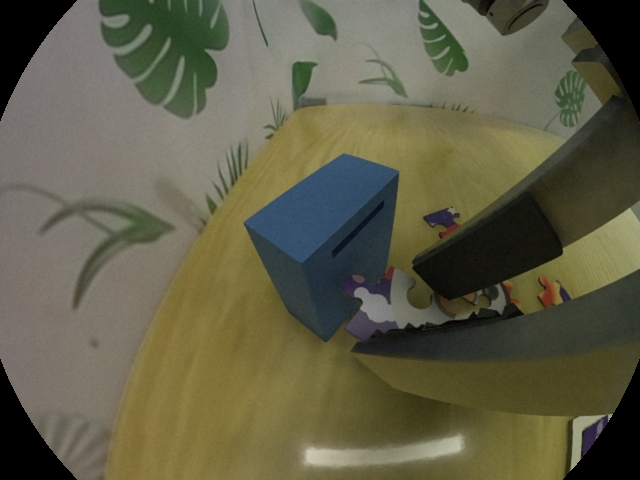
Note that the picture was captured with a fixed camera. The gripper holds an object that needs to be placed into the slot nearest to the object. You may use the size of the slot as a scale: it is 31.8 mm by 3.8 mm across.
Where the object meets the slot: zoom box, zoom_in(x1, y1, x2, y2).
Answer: zoom_in(190, 160, 430, 400)
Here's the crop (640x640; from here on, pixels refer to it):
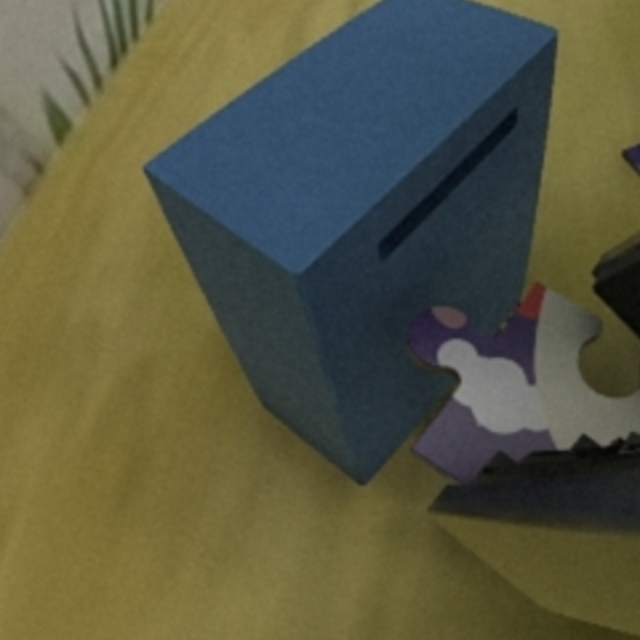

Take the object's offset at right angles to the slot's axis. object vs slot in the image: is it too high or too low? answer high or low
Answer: low

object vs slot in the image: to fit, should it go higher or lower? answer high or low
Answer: high

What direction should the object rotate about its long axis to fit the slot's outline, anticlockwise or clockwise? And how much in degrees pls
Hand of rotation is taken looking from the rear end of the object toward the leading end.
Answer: 2° anticlockwise

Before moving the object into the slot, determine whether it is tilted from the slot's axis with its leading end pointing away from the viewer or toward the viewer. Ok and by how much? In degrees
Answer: 5° toward

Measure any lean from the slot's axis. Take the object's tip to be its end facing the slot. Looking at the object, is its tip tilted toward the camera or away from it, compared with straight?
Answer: toward

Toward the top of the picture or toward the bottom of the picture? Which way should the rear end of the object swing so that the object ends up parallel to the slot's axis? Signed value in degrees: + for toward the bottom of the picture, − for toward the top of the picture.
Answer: 0
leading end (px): (413, 321)
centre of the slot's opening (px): (456, 177)
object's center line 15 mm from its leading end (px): (508, 380)
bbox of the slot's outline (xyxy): [377, 104, 518, 264]
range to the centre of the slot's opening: 8.2 cm
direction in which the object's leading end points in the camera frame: [-0.77, -0.45, 0.44]
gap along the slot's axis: 3.2 mm
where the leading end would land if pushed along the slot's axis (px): (394, 310)
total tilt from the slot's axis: 5°
